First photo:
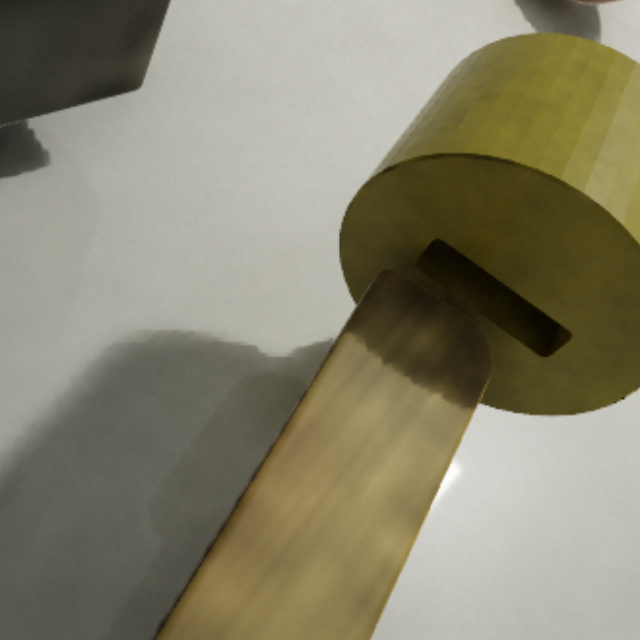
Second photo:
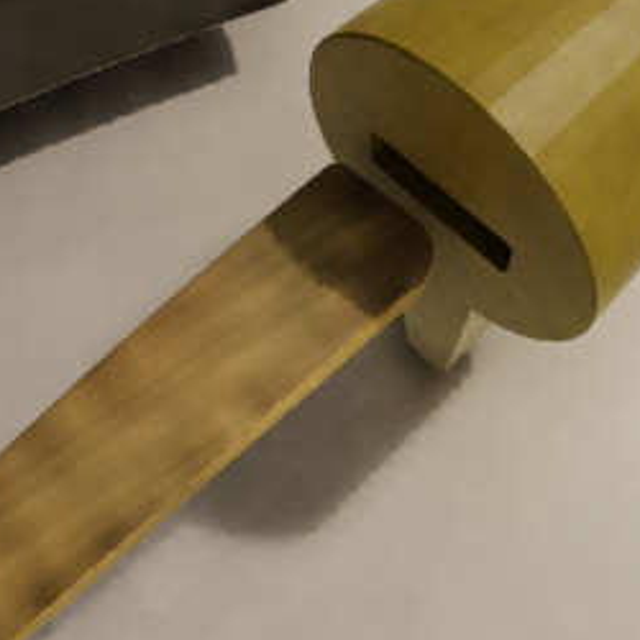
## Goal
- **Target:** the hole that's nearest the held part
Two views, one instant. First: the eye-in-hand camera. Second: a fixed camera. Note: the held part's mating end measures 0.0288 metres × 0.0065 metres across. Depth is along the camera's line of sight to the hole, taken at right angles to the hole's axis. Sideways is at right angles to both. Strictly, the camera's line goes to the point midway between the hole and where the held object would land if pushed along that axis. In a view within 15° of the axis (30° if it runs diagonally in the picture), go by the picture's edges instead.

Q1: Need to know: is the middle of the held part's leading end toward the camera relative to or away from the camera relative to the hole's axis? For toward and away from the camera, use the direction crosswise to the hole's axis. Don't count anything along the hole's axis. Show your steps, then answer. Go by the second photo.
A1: The second photo: leading end at (399, 209), hole at (437, 201)
The first photo: leading end at (443, 309), hole at (492, 299)
Let g be the gap along the axis, d the offset away from the second photo's camera, and s the offset downward in the second photo
s ≈ -3.4 mm
In the second photo it looks 6.0 mm out along the axis: 0.93 g + 0.38 d = 6.0
In the first photo it looks -8.0 mm across the axis (right is positive): -0.56 d + 0.83 s = -8.0
Solving: g = 2.7 mm, d = 9.2 mm
Answer: Away

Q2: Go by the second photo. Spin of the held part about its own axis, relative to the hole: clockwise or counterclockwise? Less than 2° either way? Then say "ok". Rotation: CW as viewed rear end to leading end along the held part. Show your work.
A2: Across its leading end, its midline runs from (362, 174) to (439, 246)
Matched to the hole, that would run from (362, 174) to (439, 245)
So it's rolled about 1° clockwise
Answer: ok

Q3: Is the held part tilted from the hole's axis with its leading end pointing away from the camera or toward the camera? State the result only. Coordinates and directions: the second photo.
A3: Away

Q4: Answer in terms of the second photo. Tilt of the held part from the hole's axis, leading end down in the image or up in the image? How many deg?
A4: 3° down
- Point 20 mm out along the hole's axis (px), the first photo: (456, 376)
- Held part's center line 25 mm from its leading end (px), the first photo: (390, 401)
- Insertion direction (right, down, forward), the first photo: [0.34, -0.56, 0.76]
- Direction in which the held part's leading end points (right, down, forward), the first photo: [0.34, -0.51, 0.79]
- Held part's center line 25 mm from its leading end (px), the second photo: (295, 295)
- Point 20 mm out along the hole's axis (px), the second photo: (353, 278)
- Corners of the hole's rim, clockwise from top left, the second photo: (369, 127), (513, 248), (505, 275), (370, 160)
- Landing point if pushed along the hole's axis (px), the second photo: (409, 200)
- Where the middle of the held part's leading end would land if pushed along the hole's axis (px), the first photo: (448, 299)

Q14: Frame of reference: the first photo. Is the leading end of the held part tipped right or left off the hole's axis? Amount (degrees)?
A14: 1° right

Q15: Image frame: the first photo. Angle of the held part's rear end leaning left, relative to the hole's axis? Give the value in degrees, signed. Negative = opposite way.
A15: 1

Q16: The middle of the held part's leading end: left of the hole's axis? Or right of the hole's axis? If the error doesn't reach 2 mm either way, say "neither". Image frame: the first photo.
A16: Left

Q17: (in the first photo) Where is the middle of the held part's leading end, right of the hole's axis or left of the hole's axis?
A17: Left
